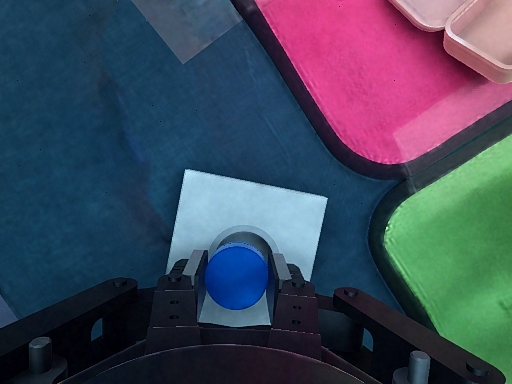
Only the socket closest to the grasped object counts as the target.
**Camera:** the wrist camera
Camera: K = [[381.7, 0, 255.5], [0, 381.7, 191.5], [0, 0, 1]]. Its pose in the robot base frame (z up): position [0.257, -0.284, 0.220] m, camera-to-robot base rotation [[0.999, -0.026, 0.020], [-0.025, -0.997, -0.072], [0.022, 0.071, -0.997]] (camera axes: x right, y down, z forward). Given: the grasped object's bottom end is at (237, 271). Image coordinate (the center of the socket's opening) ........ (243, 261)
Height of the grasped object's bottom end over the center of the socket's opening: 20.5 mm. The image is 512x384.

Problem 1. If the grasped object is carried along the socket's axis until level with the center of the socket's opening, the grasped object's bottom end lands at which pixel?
(238, 261)

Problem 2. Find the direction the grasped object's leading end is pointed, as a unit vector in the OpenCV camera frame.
[-0.04, 0.02, 1.00]

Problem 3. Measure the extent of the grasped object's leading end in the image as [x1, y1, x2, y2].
[207, 241, 267, 302]

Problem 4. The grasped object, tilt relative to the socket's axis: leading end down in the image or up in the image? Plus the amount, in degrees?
down, 5.1°

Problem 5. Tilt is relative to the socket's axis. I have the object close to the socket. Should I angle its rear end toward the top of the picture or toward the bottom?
Bottom

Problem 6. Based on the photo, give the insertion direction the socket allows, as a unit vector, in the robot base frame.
[0.00, 0.00, -1.00]

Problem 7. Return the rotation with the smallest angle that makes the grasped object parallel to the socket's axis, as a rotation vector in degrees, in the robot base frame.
[5, -1, 0]

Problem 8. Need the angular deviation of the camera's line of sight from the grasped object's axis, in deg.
10.7°

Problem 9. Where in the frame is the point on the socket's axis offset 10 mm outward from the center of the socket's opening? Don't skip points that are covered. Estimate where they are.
(243, 265)

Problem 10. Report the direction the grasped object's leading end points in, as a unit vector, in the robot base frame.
[-0.02, -0.09, -1.00]

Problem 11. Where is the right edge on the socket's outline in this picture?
(273, 260)

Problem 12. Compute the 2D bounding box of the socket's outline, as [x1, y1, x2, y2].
[214, 231, 273, 290]

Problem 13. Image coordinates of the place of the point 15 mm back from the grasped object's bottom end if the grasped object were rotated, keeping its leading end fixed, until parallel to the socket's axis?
(236, 280)

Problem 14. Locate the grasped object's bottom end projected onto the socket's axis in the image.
(243, 271)

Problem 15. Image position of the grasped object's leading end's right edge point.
(267, 271)
